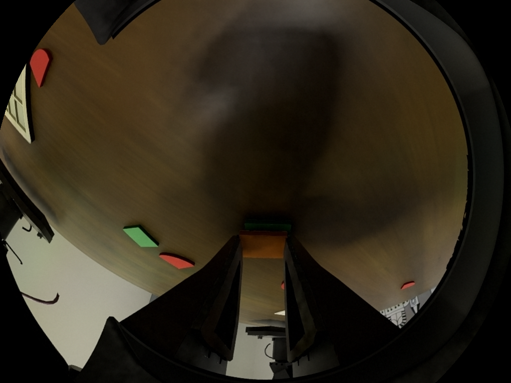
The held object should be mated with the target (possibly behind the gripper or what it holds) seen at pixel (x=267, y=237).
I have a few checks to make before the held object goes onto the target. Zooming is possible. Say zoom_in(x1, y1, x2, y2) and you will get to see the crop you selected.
zoom_in(210, 190, 310, 290)
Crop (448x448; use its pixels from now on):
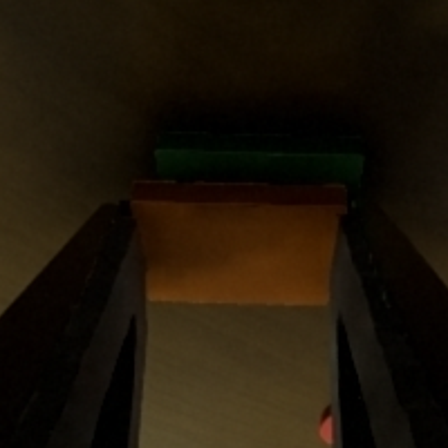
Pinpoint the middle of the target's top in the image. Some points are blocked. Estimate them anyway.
[258, 214]
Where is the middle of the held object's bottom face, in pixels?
[238, 237]
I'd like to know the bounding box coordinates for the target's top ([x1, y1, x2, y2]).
[153, 150, 365, 265]
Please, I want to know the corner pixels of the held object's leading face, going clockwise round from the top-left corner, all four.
[132, 179], [346, 183], [327, 284], [150, 280]
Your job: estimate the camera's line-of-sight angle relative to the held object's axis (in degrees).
58.6
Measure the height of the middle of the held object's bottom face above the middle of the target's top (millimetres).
3.2
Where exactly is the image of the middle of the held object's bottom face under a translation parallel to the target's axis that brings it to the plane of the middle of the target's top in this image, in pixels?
[240, 217]
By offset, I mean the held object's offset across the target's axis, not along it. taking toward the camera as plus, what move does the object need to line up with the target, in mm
+1.0 mm
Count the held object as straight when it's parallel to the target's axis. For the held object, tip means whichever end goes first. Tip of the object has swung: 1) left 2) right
1
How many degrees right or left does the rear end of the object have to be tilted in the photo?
1.5° left.
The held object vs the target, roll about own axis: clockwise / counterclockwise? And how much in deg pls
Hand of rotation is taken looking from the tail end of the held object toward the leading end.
1.1° clockwise
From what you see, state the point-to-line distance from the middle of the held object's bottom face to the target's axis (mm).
2.6
